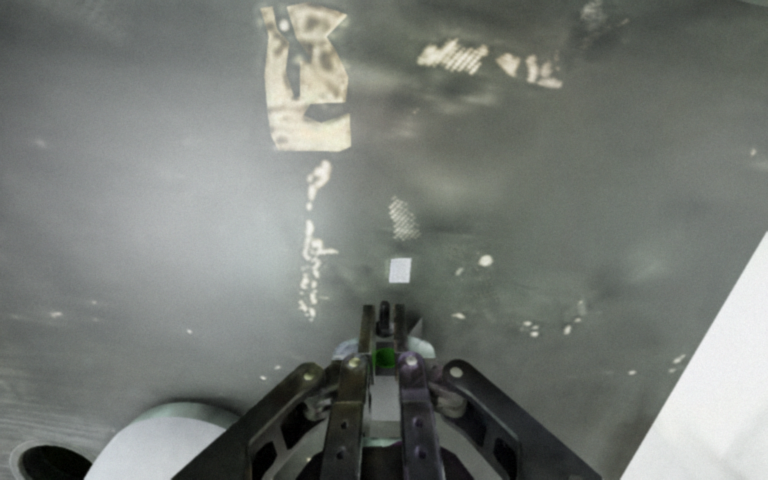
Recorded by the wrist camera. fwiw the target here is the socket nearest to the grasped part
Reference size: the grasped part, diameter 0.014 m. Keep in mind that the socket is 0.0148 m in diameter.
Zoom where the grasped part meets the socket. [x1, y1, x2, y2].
[310, 260, 430, 380]
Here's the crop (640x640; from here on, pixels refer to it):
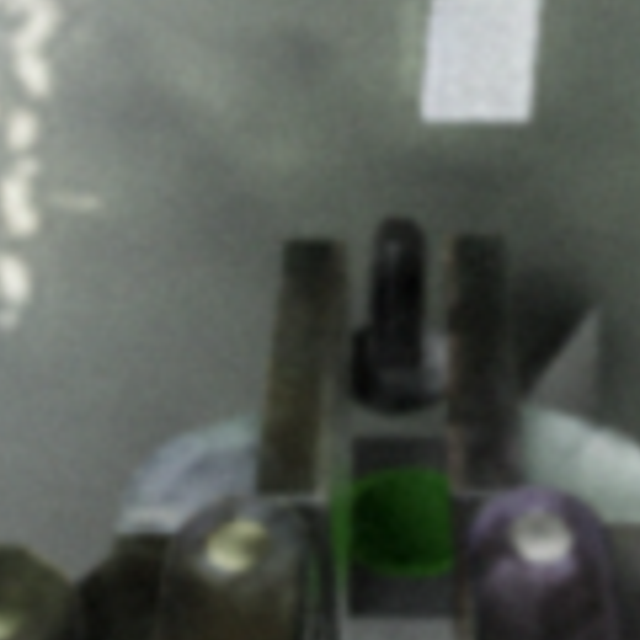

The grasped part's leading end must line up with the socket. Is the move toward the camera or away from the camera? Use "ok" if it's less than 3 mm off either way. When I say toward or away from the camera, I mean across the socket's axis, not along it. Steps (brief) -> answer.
Leading end at [394, 393], socket at [409, 520]
Gap along the axis ≈ 15.4 mm
Pushed straight in, it lands at [395, 506]
Its miss has a component of 13.5 px away from the camera
Scale that way ≈ 6.12 px/mm
Offset = 13.5 / 6.12 = 2.2 mm
Answer: ok

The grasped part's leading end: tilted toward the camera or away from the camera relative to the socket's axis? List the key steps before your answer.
If it were straight, the grasped part would be seen about 54° from end-on
It's seen about 50° from end-on
Its rear end leans 54 - 50 = 4° toward the camera, so its leading end points away from the camera
Answer: Away

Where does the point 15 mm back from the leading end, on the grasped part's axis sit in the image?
[396, 281]

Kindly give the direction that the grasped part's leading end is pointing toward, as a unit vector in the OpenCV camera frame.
[-0.02, 0.93, 0.37]

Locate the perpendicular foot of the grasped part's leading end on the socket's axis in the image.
[409, 405]

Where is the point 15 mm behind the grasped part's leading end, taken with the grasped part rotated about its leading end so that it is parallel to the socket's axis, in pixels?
[393, 276]

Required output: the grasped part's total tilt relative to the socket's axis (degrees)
4
